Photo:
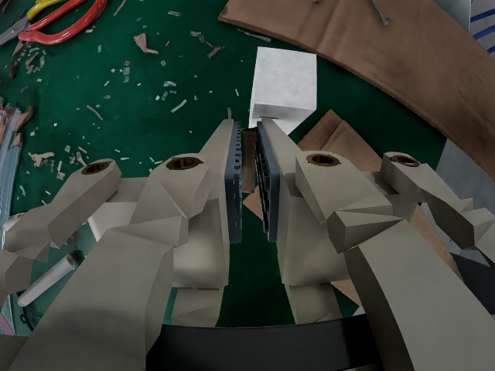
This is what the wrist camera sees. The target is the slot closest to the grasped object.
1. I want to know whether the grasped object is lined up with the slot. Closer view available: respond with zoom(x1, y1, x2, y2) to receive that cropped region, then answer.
zoom(200, 100, 300, 200)
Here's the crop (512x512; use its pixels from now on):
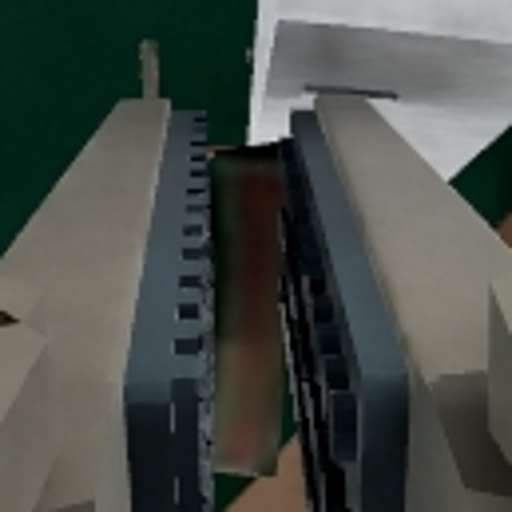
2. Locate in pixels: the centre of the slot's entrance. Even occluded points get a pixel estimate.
(351, 92)
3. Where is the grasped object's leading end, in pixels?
(260, 138)
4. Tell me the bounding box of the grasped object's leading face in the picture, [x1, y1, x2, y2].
[213, 135, 306, 142]
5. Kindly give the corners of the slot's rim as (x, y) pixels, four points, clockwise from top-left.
(304, 84), (400, 93), (395, 100), (302, 92)
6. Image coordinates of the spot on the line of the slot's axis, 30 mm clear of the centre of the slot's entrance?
(328, 420)
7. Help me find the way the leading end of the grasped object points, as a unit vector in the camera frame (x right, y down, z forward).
[0.08, -1.00, -0.04]
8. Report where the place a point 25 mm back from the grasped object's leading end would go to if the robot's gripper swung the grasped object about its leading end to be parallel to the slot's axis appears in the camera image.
(239, 421)
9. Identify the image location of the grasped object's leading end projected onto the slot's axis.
(347, 151)
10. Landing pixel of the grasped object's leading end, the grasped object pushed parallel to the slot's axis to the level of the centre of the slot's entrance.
(264, 78)
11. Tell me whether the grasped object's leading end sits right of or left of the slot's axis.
left
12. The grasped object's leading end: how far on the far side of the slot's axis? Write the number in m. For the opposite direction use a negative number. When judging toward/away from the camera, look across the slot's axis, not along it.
-0.003
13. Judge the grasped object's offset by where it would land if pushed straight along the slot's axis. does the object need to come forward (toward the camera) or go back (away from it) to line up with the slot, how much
back, 3 mm
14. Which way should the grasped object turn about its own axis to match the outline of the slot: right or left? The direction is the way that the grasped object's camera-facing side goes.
right
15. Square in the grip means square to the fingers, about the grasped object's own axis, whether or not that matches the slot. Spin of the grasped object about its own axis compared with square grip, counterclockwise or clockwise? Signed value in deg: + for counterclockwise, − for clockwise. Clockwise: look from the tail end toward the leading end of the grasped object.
15
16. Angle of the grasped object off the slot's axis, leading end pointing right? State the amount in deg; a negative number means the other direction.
0
